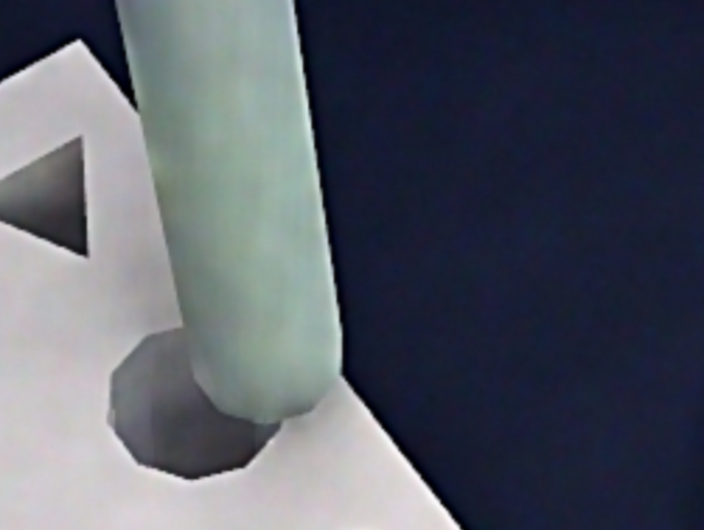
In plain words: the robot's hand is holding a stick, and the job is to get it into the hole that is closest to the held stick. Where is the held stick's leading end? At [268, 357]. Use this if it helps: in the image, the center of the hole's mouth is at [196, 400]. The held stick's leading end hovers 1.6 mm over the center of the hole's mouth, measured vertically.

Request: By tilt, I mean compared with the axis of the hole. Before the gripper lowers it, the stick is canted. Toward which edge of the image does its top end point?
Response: Left
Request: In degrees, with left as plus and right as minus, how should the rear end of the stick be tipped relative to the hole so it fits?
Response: -4°
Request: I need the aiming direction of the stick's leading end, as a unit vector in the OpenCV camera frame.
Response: [0.05, 0.48, 0.87]
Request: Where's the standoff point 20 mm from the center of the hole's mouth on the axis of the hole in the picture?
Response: [190, 279]
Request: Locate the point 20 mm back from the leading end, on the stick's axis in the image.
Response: [247, 239]
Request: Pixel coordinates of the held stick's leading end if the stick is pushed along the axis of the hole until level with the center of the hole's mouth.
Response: [268, 366]
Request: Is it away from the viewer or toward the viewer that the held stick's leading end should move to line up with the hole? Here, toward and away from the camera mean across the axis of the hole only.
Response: Toward
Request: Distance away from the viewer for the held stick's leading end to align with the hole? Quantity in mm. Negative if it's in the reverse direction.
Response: -3.1
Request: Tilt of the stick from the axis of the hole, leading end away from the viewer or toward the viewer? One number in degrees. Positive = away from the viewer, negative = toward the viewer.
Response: 1
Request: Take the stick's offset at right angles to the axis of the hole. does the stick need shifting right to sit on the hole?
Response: no
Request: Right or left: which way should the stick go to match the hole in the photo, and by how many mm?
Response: Left, 6.2 mm
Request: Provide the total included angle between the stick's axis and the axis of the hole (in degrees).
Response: 5
